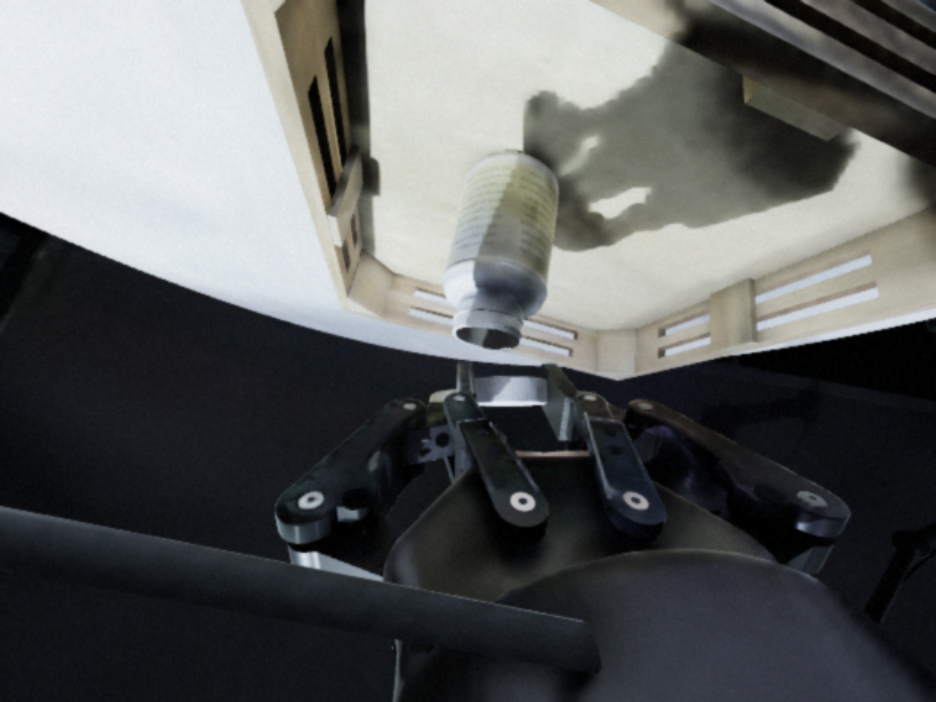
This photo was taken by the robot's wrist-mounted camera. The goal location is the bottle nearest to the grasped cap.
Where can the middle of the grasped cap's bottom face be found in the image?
(506, 381)
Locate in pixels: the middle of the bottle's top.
(485, 338)
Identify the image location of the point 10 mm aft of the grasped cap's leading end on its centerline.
(507, 401)
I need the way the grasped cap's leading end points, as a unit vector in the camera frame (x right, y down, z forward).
[0.00, -0.98, 0.20]
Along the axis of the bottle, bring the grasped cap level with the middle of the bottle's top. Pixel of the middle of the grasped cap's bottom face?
(512, 344)
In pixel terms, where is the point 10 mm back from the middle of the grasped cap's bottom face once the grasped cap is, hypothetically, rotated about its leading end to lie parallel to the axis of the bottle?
(503, 400)
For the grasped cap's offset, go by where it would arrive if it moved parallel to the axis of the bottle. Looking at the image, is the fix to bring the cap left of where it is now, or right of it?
The fix is to bring it left.
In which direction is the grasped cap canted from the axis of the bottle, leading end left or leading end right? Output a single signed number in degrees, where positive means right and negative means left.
-10.0
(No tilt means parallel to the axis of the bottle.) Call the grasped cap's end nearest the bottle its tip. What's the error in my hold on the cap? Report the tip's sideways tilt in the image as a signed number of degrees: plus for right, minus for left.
-10.0°
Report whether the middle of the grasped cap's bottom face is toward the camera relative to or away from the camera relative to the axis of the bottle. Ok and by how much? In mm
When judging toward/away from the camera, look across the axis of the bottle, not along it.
Hard to tell from this view: probably between 1 mm away and 12 mm away. I'd look again from closer, or from another side.
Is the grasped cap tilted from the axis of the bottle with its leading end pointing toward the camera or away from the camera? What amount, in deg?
toward, 5.1 degrees
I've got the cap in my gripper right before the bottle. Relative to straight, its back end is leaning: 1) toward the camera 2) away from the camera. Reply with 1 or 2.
2
